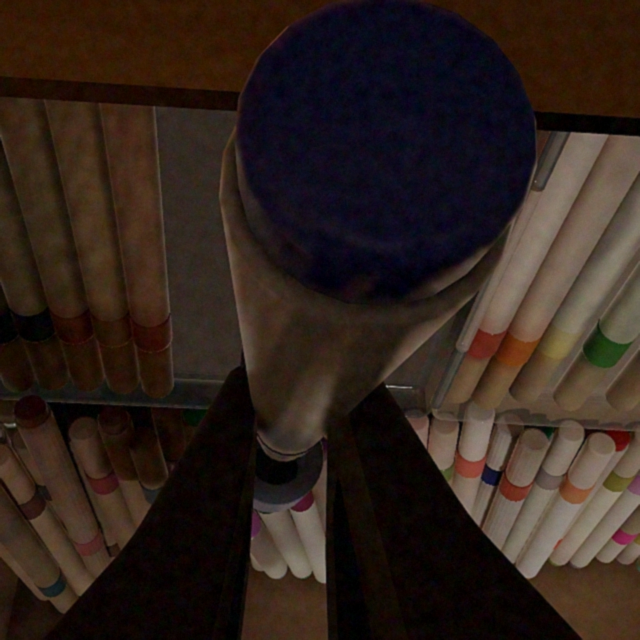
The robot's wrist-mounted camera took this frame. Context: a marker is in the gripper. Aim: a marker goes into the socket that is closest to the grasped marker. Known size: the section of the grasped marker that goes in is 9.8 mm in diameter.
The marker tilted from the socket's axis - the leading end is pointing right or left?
Right
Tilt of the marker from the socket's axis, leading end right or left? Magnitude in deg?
Right, 2°
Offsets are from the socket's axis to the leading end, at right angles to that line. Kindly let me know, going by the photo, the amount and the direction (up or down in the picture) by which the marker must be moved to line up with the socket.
Down, 3 mm
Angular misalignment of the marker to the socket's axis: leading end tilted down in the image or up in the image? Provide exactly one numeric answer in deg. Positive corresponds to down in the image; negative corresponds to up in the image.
-5
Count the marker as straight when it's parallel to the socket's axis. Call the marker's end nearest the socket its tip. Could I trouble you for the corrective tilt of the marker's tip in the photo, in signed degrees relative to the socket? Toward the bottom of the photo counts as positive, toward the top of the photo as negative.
+5°
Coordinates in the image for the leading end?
(284, 436)
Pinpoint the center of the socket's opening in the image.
(277, 456)
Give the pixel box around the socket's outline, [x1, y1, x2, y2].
[249, 428, 304, 484]
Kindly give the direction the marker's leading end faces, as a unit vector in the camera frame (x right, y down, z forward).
[-0.07, 0.23, 0.97]
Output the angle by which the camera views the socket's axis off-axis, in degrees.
8°
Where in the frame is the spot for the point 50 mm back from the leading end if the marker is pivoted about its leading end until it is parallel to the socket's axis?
(304, 379)
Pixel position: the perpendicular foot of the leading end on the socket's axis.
(278, 453)
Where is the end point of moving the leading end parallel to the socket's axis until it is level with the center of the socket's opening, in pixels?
(282, 440)
